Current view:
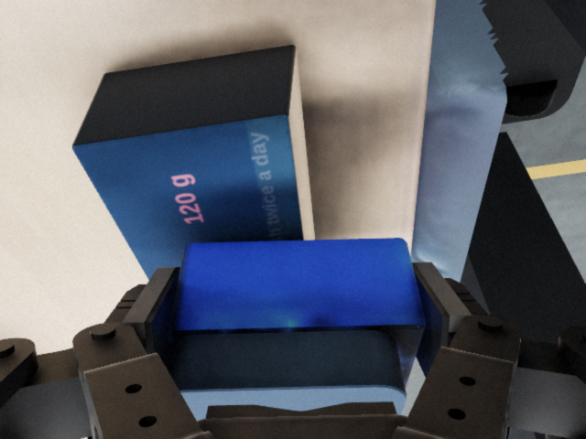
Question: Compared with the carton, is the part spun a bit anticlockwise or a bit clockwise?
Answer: clockwise

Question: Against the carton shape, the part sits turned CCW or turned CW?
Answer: CW

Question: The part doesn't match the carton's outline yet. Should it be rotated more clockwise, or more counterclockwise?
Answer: It should be rotated more counterclockwise.

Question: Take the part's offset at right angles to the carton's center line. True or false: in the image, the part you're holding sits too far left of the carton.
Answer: False

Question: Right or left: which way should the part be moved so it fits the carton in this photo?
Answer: left

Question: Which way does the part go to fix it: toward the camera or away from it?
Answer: Away from the camera, 13.5 mm.

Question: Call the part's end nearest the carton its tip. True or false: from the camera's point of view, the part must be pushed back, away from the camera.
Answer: True

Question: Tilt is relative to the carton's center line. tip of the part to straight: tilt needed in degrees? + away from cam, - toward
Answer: -5.5°

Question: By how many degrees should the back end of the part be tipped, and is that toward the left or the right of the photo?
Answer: 4.0°, toward the right.
